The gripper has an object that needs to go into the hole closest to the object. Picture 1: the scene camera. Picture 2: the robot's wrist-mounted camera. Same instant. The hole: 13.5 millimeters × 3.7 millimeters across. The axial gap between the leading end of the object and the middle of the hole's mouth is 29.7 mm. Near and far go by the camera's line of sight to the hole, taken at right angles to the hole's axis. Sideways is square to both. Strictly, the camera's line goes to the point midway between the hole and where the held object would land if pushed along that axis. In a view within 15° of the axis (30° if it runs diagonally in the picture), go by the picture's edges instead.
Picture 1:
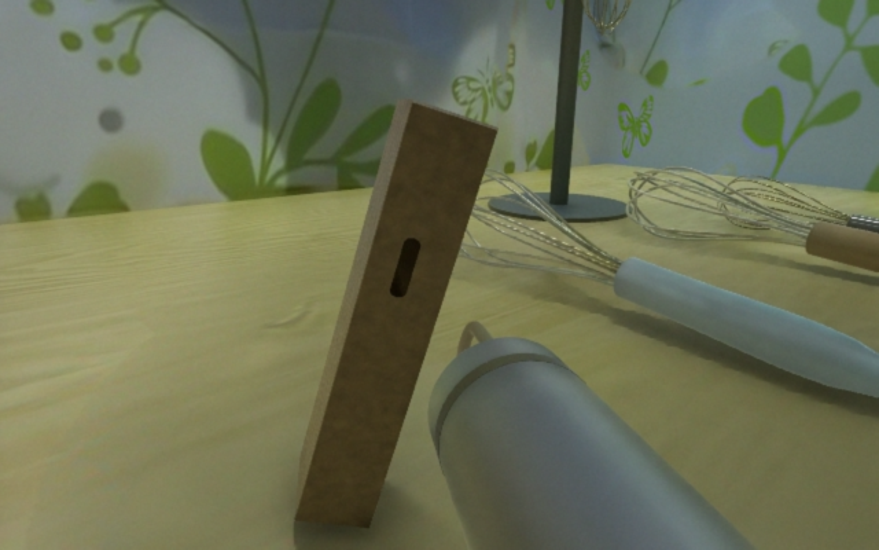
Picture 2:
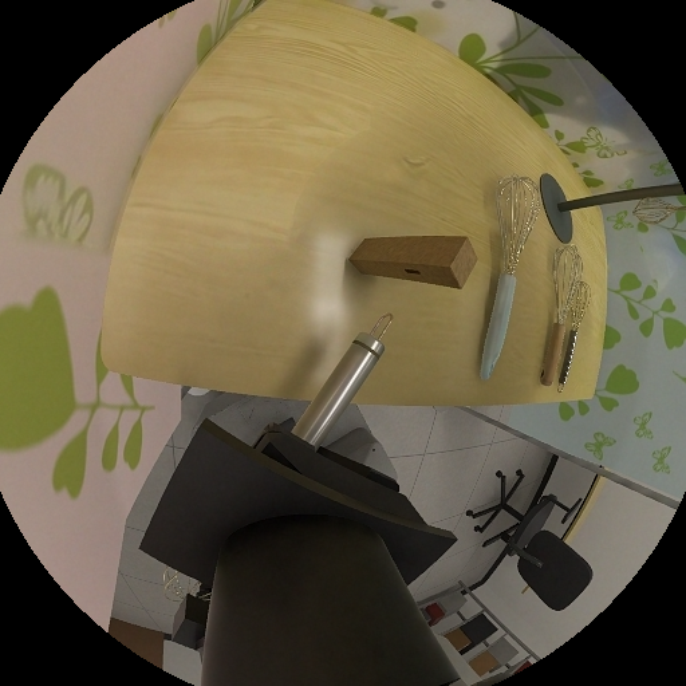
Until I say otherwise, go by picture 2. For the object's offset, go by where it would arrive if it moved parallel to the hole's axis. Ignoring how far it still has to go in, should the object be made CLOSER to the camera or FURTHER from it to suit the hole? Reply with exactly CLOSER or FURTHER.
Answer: CLOSER
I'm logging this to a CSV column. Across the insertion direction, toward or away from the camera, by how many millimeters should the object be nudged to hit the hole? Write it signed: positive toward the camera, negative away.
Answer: 6.5
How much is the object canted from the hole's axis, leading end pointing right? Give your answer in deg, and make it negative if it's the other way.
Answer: -1
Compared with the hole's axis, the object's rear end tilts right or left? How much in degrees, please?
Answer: Right, 1°
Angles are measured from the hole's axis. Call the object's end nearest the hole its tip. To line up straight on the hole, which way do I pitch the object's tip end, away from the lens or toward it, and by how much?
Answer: Toward the lens, 4°
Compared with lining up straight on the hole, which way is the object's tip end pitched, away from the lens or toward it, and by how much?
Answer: Away from the lens, 4°
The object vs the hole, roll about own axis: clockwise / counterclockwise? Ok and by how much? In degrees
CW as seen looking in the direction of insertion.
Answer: Counterclockwise, 6°
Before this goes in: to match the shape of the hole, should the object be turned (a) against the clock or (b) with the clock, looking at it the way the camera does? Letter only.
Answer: b
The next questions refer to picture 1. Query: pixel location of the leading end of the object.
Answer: (462, 345)
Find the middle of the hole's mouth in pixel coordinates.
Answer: (405, 268)
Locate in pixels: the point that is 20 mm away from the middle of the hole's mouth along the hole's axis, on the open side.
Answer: (419, 300)
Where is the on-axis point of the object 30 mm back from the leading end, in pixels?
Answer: (522, 441)
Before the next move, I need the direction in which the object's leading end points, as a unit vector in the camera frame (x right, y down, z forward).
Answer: [-0.18, -0.23, 0.96]
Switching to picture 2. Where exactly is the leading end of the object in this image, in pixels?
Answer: (390, 313)
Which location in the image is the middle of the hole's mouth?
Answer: (412, 271)
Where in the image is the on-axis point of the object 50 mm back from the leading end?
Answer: (346, 379)
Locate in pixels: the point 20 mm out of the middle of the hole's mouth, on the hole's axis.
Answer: (396, 295)
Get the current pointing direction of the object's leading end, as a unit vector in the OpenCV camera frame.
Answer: [0.56, -0.81, 0.16]
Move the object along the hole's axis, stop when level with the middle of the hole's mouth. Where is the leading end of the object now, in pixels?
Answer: (414, 278)
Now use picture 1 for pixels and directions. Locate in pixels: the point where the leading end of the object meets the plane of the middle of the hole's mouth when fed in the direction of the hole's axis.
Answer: (431, 287)
